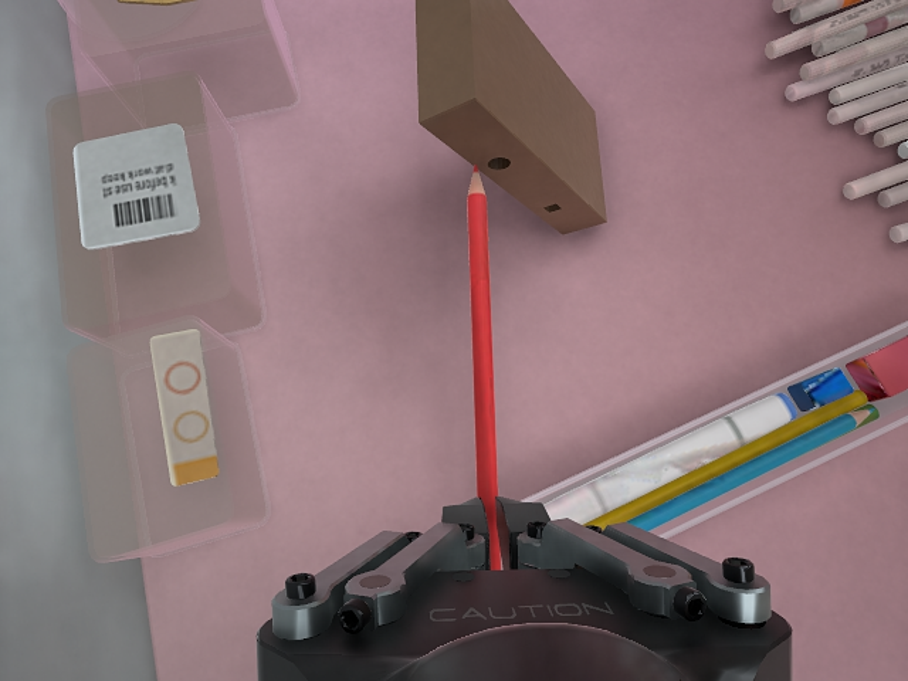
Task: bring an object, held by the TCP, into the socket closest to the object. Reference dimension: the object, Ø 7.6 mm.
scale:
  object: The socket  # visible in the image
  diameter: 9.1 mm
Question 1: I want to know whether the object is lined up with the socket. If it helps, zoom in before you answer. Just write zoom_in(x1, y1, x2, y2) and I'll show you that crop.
zoom_in(390, 110, 540, 260)
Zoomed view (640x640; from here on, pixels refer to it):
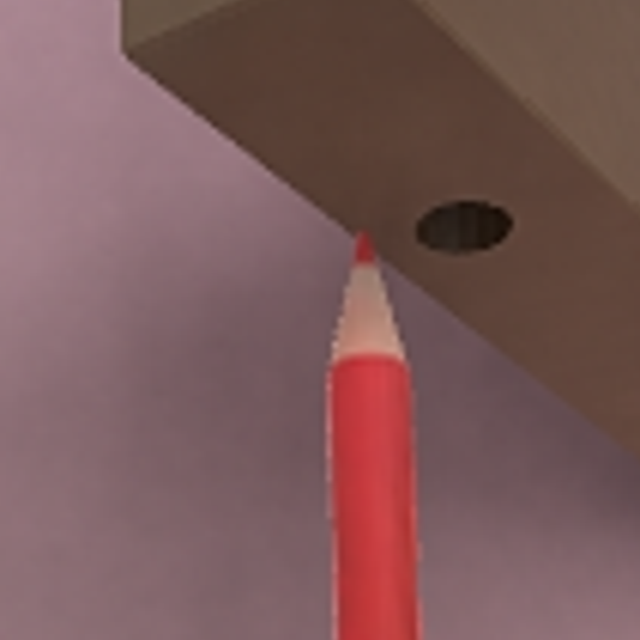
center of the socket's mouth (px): x=463, y=228
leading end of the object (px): x=363, y=233
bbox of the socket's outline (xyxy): [415, 201, 512, 253]
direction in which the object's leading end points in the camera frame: [-0.03, -0.98, 0.19]
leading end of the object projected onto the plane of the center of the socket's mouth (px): x=362, y=214
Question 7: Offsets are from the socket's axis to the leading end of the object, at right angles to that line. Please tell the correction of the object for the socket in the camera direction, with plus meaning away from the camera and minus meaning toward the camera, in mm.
+4 mm
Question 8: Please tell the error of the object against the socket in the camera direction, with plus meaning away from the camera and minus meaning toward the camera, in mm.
-4 mm
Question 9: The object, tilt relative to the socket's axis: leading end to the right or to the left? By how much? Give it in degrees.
1.0 degrees right
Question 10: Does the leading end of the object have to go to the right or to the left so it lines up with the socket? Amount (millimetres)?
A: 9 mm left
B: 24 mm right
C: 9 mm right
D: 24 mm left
C
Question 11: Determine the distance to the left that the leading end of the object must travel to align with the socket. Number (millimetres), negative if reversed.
-9
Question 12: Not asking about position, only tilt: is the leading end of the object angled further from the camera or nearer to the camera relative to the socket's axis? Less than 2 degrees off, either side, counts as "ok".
nearer
